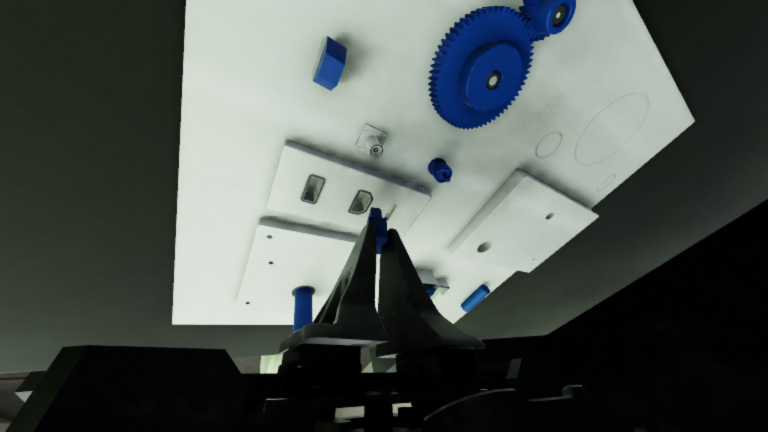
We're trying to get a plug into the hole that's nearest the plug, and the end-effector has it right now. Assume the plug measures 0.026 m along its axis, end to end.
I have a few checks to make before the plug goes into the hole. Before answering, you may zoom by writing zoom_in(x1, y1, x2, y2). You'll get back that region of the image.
zoom_in(320, 170, 420, 270)
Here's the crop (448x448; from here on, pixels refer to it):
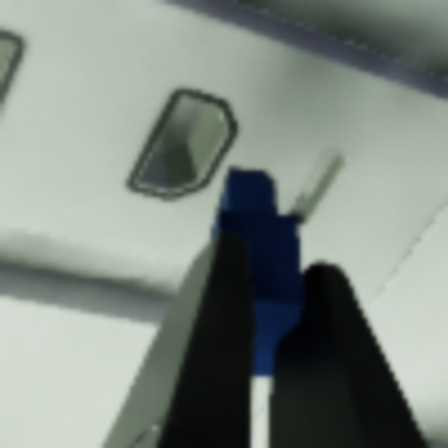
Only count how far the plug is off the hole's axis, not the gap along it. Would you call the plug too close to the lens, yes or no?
No
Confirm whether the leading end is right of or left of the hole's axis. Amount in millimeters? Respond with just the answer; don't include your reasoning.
Right, 7 mm
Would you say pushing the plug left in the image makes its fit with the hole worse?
No
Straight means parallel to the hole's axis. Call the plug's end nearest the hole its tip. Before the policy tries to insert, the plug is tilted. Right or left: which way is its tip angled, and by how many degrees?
Right, 12 degrees
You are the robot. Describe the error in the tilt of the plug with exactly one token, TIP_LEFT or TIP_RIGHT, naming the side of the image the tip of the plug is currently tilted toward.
TIP_RIGHT
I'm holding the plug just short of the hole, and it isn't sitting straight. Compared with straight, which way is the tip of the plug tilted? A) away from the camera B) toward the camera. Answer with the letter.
B
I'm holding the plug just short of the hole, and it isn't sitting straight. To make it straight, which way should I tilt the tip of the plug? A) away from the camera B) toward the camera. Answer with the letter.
A
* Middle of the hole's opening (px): (185, 147)
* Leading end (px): (243, 202)
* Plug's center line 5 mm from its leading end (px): (244, 226)
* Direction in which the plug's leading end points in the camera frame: [-0.05, -0.78, 0.62]
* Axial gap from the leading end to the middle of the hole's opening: 14 mm
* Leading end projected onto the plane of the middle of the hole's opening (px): (226, 150)
